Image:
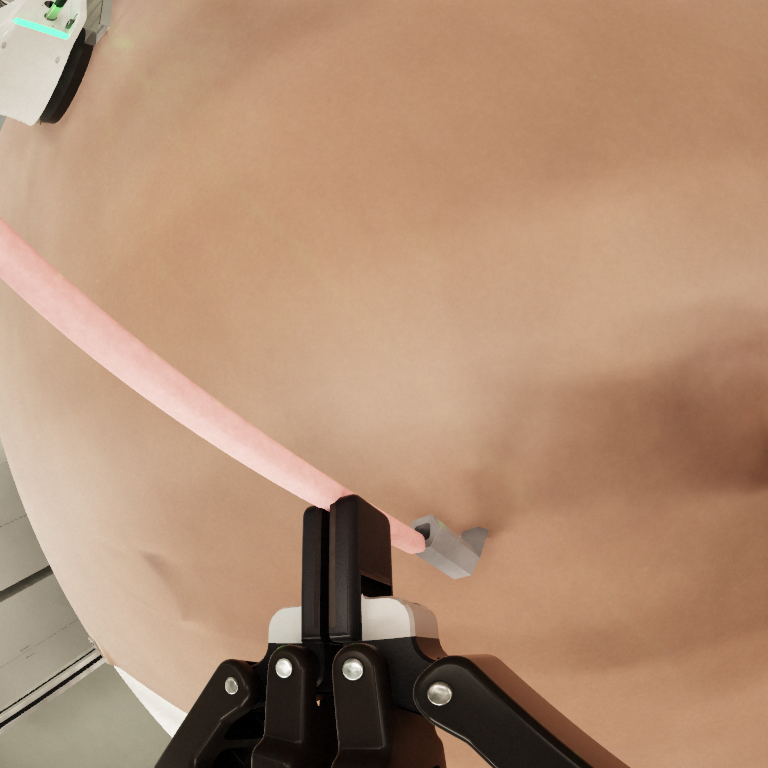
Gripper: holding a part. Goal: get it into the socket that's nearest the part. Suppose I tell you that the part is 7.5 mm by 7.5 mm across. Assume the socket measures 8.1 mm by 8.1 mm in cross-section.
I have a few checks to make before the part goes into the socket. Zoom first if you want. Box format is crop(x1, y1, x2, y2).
crop(370, 480, 470, 580)
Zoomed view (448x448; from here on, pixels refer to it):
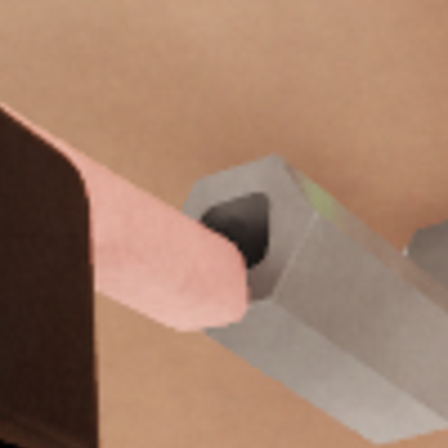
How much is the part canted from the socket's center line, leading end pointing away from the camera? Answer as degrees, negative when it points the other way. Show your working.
If it were straight, the part would be seen about 45° from end-on
It's seen about 25° from end-on
Its rear end leans 45 - 25 = 20° nearer to the camera, so its leading end points further from the camera
Answer: 20
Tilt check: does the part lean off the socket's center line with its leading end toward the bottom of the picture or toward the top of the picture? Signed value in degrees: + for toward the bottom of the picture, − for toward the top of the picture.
-3
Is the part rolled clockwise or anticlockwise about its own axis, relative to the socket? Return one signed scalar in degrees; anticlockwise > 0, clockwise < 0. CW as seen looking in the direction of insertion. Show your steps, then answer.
Across its leading end, its midline runs from (212, 255) to (219, 329)
Matched to the socket, that would run from (213, 255) to (218, 329)
So it's rolled about 1° anticlockwise
Answer: 1
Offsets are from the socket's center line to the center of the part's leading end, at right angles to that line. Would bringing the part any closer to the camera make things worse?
Yes
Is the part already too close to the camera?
Yes
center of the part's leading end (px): (215, 292)
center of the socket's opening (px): (232, 236)
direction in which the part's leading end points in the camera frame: [0.45, 0.54, 0.71]
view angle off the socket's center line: 45 deg
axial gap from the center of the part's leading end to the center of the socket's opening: 1.3 mm
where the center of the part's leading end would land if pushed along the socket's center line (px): (224, 298)
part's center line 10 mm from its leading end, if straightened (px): (148, 244)
